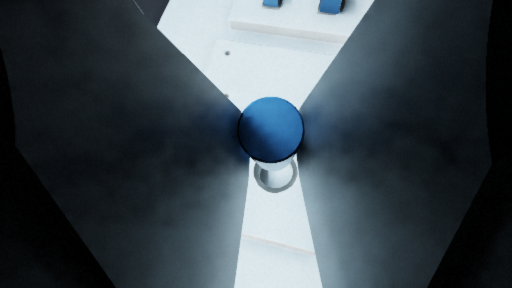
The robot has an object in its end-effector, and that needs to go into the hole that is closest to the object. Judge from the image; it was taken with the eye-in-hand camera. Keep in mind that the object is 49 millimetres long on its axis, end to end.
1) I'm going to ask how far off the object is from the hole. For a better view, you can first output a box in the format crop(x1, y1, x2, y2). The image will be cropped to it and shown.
crop(150, 0, 410, 260)
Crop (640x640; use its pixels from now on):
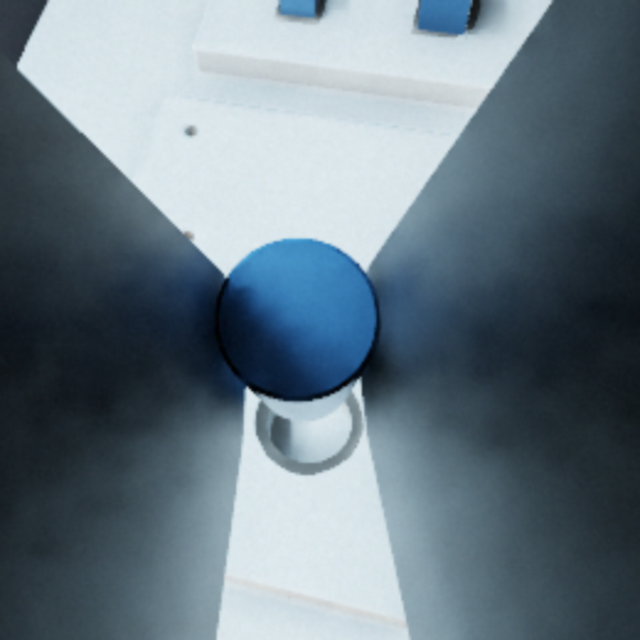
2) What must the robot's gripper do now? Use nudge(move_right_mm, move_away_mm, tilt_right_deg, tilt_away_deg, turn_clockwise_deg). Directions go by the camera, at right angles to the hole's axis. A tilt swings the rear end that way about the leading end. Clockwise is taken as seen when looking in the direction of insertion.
nudge(-0.1, 4.6, 0, 17, 0)
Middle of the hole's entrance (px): [309, 421]
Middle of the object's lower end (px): [303, 371]
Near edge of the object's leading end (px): [309, 421]
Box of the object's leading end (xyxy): [253, 321, 354, 421]
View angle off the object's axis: 6 degrees
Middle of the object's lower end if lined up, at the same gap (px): [300, 344]
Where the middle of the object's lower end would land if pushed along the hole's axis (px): [311, 443]
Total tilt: 17 degrees
